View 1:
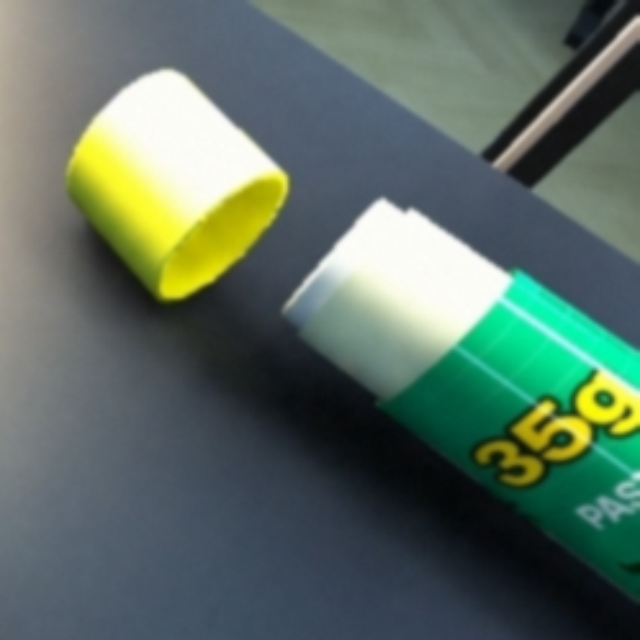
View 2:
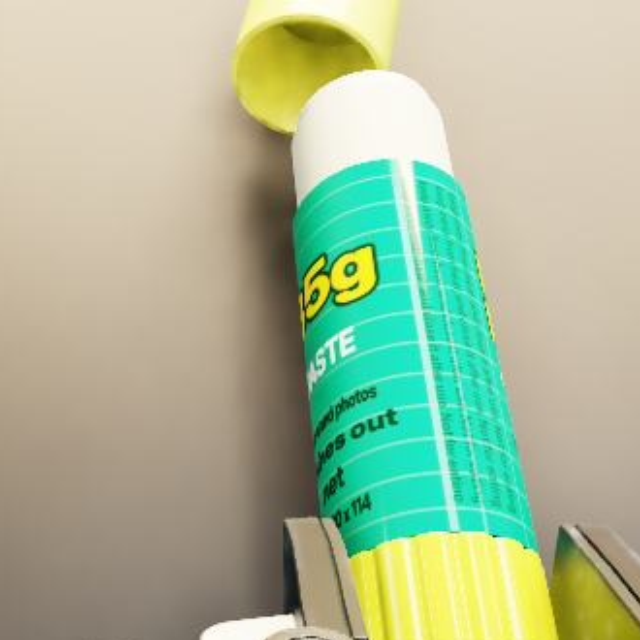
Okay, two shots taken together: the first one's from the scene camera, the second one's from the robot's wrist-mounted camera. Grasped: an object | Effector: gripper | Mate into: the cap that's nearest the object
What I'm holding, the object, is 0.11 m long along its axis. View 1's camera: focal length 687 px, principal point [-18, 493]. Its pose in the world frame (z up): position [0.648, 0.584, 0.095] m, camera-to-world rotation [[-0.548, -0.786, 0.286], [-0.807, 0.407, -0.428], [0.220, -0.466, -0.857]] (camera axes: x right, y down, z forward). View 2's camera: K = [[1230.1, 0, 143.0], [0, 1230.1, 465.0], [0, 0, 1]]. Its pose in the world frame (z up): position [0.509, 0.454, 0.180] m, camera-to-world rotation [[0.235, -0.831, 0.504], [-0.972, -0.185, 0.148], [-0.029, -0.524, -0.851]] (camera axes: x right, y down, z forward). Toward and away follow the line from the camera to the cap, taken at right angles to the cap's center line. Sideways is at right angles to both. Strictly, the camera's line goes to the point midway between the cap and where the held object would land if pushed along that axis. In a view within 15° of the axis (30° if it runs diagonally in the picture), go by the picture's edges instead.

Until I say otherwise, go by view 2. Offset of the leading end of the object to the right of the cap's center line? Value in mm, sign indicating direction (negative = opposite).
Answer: 12.2
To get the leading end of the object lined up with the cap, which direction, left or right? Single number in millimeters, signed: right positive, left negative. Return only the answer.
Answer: -12.2
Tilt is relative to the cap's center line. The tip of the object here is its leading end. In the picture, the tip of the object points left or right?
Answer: left
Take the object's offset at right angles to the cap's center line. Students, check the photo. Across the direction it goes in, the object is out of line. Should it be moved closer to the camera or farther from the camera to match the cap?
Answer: Farther
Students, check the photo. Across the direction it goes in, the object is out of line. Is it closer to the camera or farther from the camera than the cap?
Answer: Closer
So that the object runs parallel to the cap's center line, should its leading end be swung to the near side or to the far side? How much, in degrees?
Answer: Near side, 2 deg
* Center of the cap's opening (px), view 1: [220, 242]
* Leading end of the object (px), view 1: [327, 258]
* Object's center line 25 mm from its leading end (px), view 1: [443, 341]
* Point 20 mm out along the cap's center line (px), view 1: [291, 317]
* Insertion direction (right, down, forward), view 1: [-0.55, -0.79, 0.28]
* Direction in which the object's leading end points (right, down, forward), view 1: [-0.73, -0.66, 0.18]
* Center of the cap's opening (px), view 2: [306, 80]
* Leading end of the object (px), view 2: [364, 122]
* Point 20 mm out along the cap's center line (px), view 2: [288, 153]
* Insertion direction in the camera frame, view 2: [0.24, -0.83, 0.50]
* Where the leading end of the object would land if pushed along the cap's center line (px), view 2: [375, 70]
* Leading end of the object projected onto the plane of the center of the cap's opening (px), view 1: [276, 207]
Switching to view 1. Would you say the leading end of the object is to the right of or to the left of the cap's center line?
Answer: Right
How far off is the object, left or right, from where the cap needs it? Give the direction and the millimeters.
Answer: 10.8 mm right
